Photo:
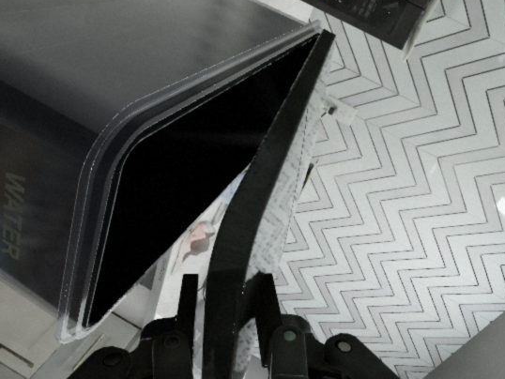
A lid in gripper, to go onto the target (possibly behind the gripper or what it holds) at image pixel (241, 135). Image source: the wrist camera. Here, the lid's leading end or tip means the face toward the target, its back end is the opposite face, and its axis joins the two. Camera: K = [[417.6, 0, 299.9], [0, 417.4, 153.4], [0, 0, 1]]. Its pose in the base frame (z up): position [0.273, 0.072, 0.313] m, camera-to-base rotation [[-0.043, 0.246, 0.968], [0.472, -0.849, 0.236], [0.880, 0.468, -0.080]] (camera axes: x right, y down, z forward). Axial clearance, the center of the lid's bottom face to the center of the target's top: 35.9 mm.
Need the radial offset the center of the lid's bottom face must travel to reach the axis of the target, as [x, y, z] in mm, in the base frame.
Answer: [-1.5, 5.9, 0.0]
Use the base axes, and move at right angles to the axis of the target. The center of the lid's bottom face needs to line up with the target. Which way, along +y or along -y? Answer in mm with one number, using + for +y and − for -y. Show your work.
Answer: Move down in the image ≈ -6.1 mm, along [0.20, -0.98, 0.00]
Move farther from the camera ≈ -0.3 mm, along [0.98, 0.20, 0.00]
y: -6.1 × -0.98 + -0.3 × 0.2 = 5.9 mm
Answer: 5.9
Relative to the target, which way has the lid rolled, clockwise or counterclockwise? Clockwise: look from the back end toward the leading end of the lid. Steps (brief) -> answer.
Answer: Across its leading end, its midline runs from [271, 237] to [295, 78]
Matched to the target, that would run from [270, 240] to [297, 76]
So it's rolled about 4° counterclockwise
Answer: Counterclockwise
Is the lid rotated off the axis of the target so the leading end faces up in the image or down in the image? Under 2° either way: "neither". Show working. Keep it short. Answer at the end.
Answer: Leading end at [282, 167]
10 mm back along its center line: [295, 170]
If it were straight, that would be at [294, 173]
The difference has a component of 3.8 px up in the image
At about 1.43 px/mm, that's 3.8 / 1.43 = 2.7 mm
Its back end leans asin(2.7 / 10) = 16° that way, so its leading end points down in the image
Answer: Down
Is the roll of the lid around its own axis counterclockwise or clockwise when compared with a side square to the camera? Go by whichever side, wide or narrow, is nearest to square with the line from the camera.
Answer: Counterclockwise
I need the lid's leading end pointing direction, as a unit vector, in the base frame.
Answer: [0.06, -0.26, -0.96]
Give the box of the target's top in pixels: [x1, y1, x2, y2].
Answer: [70, 24, 327, 357]
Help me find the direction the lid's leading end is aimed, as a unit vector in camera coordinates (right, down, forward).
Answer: [-0.97, -0.22, 0.07]
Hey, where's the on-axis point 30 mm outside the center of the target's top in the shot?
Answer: [278, 155]
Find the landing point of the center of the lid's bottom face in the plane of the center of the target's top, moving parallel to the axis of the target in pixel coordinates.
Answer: [237, 143]
